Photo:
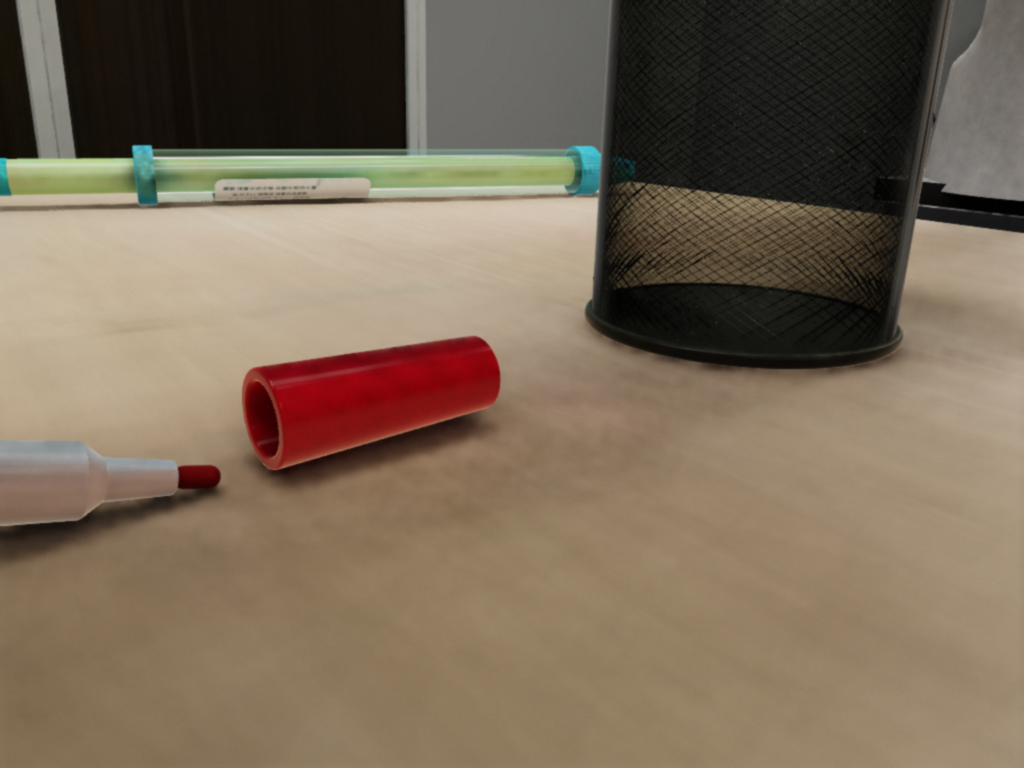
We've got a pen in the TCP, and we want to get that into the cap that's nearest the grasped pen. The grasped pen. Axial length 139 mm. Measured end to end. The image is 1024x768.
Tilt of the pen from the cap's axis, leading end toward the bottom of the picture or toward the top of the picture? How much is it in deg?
12 deg down

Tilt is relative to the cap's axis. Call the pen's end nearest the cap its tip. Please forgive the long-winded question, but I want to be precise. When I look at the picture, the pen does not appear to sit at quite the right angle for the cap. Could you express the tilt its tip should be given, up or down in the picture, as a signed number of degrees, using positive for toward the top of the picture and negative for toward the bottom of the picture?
+12°

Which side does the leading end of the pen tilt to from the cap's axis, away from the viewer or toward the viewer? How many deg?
5 deg away

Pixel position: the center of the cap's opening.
[261, 419]

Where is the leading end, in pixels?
[219, 476]

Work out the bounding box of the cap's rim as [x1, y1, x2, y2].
[246, 381, 278, 457]

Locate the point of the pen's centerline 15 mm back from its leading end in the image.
[116, 479]

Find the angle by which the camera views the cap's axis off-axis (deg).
70

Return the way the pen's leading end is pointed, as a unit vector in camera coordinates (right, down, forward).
[0.77, 0.04, 0.64]

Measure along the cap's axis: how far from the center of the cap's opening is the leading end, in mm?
8.3 mm

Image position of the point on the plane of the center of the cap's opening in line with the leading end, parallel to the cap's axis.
[270, 463]
